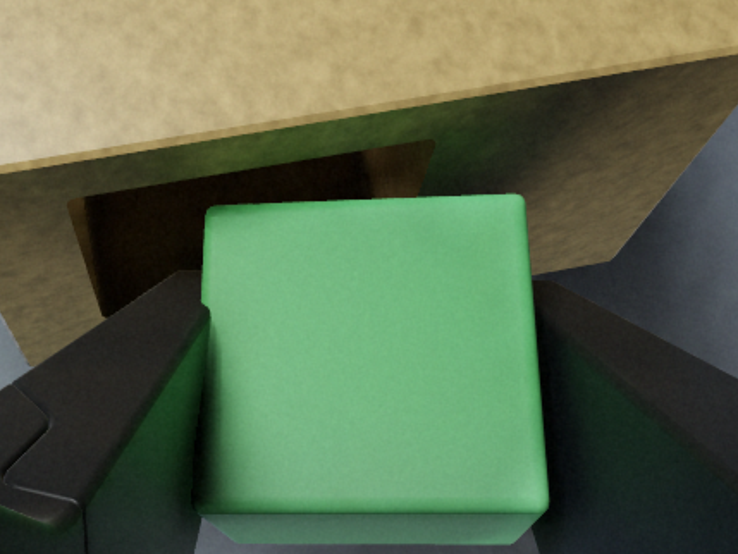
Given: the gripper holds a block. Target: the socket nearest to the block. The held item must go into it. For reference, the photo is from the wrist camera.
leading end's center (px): [367, 236]
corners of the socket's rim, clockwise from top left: [64, 199], [438, 137], [392, 267], [102, 319]
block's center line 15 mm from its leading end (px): [370, 380]
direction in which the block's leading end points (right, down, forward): [0.01, -0.94, 0.34]
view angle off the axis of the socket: 67 degrees
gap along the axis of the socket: 3 mm
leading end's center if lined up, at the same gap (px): [258, 264]
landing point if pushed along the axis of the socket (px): [360, 209]
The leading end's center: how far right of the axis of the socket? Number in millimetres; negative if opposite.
12
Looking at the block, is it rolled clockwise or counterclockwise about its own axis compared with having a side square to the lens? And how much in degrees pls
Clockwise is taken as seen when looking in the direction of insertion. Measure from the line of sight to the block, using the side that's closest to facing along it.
1 degree counterclockwise
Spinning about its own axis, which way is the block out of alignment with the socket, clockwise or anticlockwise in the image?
It's out anticlockwise.
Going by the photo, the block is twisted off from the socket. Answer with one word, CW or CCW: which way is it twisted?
CCW
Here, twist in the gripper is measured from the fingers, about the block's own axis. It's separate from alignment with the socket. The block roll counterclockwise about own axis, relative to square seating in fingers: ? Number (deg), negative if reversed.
6
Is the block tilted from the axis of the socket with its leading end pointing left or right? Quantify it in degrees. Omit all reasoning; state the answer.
13 degrees right
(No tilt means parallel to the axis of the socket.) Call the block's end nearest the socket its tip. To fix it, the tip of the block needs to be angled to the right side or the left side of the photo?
It needs to be angled to the left side.
